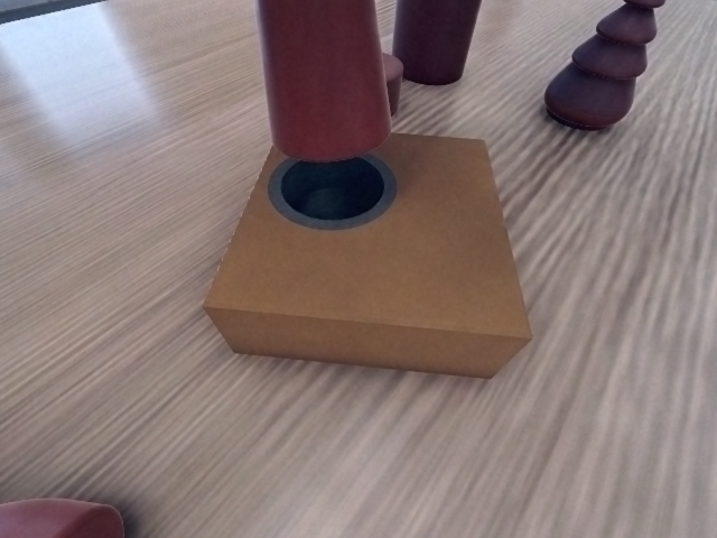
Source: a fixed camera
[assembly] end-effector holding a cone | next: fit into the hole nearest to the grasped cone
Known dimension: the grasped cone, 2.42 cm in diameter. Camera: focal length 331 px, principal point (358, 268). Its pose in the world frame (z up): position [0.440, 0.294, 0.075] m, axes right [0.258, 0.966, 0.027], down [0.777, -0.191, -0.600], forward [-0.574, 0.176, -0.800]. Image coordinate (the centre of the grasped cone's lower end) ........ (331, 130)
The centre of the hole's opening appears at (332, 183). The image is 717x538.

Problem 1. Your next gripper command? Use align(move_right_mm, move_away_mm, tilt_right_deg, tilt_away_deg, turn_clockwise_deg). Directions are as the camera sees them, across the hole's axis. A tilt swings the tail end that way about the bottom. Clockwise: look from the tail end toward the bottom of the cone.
align(-0.2, 3.8, 5, -5, 0)

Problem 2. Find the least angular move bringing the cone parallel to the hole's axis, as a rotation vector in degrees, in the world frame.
[-4, 6, 0]

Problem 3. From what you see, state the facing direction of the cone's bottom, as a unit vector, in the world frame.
[0.10, 0.07, -0.99]
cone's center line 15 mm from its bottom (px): (320, 43)
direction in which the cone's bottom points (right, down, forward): [0.07, 0.66, 0.75]
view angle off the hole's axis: 51°
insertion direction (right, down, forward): [-0.03, 0.60, 0.80]

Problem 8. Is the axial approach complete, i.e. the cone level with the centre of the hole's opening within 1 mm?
no
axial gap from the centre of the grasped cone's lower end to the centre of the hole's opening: 16 mm
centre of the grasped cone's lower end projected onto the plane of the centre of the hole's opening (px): (334, 193)
